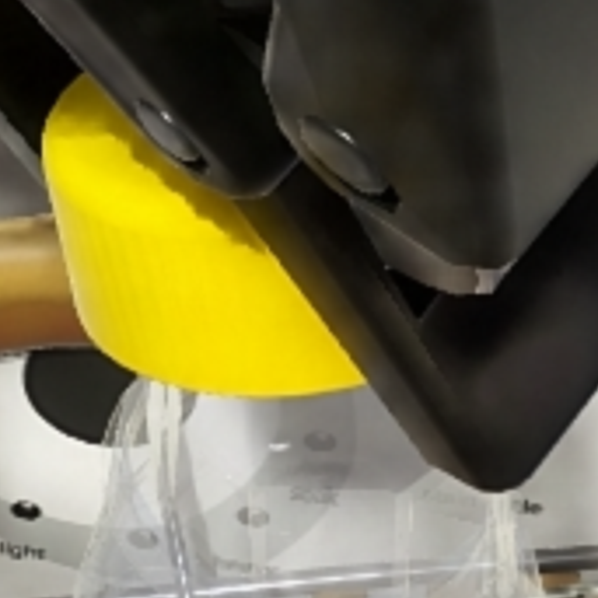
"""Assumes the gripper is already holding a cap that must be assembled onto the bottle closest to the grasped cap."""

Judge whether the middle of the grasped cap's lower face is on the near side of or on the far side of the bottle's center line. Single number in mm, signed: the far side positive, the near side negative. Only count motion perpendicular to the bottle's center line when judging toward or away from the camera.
1.7
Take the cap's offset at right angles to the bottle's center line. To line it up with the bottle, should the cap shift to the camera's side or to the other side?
the camera's side
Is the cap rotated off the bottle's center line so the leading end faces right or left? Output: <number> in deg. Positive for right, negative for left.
7
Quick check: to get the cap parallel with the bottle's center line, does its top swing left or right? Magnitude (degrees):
7 degrees right
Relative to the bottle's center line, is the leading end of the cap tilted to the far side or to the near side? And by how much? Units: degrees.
11 degrees to the near side
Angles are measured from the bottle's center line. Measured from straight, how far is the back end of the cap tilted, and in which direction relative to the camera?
11°, away from the camera
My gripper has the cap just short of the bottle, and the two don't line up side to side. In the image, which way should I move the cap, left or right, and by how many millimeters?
Right, 2.5 mm
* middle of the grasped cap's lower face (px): (298, 266)
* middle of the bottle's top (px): (330, 366)
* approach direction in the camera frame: [0.08, 0.80, 0.59]
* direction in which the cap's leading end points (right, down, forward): [0.19, 0.89, 0.42]
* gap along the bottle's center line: 9.1 mm
